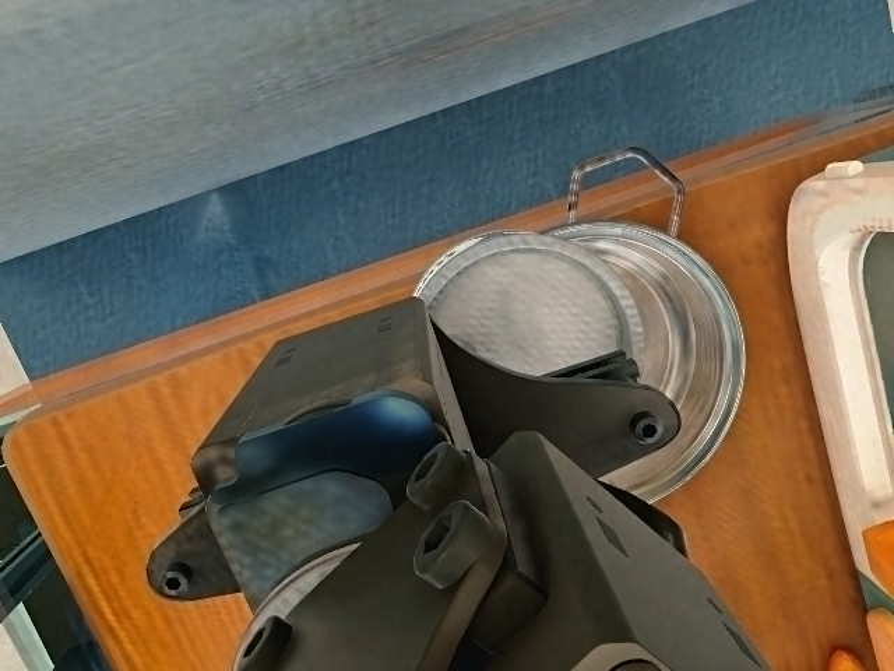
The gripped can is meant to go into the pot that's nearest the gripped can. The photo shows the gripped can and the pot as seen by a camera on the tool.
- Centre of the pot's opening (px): (596, 376)
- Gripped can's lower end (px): (507, 333)
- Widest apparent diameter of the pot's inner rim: 300 px
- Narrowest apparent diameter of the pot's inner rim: 279 px
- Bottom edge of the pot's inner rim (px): (590, 513)
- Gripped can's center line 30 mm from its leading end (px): (523, 355)
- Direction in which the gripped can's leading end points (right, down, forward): [-0.06, -0.20, 0.98]
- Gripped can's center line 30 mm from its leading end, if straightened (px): (524, 355)
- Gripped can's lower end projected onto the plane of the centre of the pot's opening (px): (505, 331)
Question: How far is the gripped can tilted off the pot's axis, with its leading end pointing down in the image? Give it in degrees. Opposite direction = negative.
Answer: 0
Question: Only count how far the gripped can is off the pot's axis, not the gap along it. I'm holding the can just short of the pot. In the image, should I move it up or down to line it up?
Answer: down
